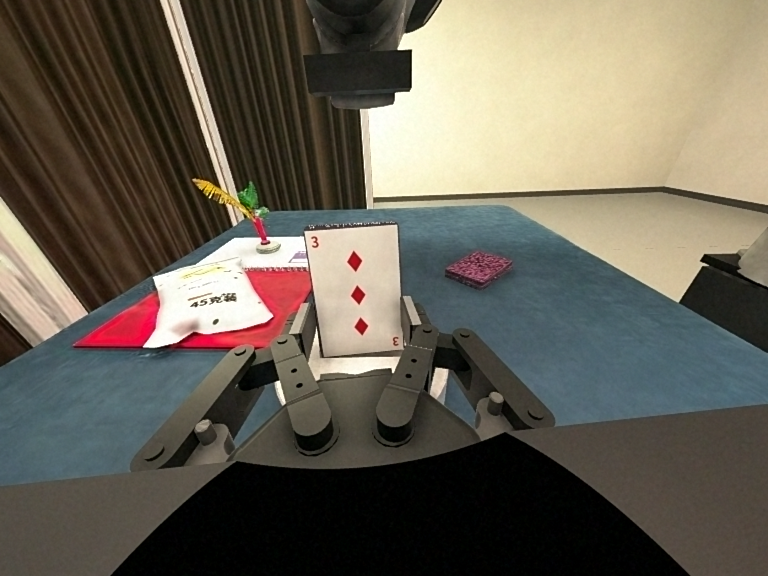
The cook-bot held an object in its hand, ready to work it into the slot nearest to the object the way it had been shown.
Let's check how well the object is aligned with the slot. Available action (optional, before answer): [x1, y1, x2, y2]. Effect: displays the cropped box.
[240, 180, 430, 370]
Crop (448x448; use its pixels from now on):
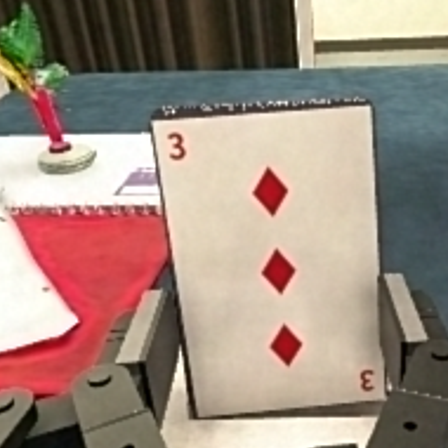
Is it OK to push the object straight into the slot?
No. Swing the object's back end 13° to the near side, pivoting on its leading end. Roll it 5° clockwise, as seen from its back end. Then slide it straight in.
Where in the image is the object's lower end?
(290, 405)
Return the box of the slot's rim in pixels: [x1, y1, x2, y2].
[187, 393, 396, 420]
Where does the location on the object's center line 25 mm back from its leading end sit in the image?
(283, 331)
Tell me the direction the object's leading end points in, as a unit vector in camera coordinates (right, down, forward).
[0.05, 0.95, 0.29]
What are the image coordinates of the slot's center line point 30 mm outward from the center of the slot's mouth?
(281, 329)
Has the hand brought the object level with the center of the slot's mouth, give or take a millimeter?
yes
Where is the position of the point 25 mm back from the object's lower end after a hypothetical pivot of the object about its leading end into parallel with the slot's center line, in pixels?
(283, 342)
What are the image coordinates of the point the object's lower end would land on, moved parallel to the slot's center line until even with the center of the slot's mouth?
(290, 407)
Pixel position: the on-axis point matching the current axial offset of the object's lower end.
(289, 405)
